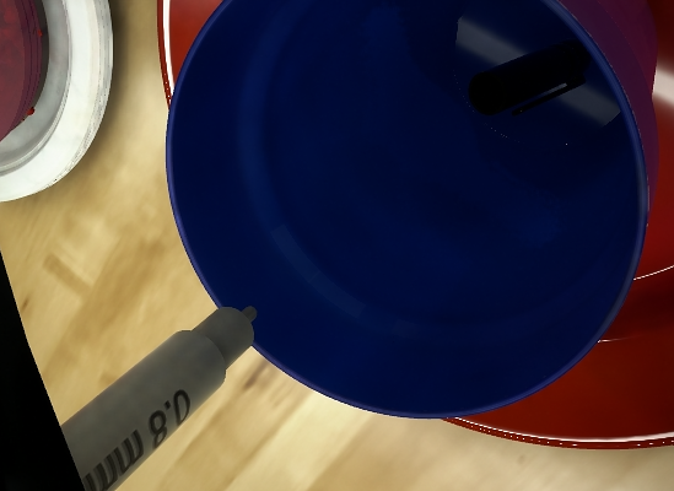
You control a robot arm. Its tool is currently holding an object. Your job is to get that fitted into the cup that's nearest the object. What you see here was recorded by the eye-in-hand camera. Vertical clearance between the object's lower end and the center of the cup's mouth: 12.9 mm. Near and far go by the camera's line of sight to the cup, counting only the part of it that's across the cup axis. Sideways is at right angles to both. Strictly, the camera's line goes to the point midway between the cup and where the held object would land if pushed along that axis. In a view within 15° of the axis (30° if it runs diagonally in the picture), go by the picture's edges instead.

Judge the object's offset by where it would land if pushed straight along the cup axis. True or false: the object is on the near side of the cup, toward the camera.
False

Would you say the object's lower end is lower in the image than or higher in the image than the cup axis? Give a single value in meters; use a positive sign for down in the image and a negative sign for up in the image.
0.0005

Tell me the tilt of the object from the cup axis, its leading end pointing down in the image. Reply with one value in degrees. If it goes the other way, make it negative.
0

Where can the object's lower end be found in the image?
(253,310)

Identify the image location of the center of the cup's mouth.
(379,196)

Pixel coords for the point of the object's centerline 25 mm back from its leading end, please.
(181,375)

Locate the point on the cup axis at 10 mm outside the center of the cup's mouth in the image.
(358,215)

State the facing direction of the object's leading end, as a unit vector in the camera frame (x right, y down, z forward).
[0.43, -0.35, 0.83]

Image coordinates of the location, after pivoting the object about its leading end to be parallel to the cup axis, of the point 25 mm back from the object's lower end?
(179,374)

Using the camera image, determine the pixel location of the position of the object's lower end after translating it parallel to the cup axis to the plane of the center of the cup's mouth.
(284,283)

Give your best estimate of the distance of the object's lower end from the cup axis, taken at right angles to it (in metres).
0.0278
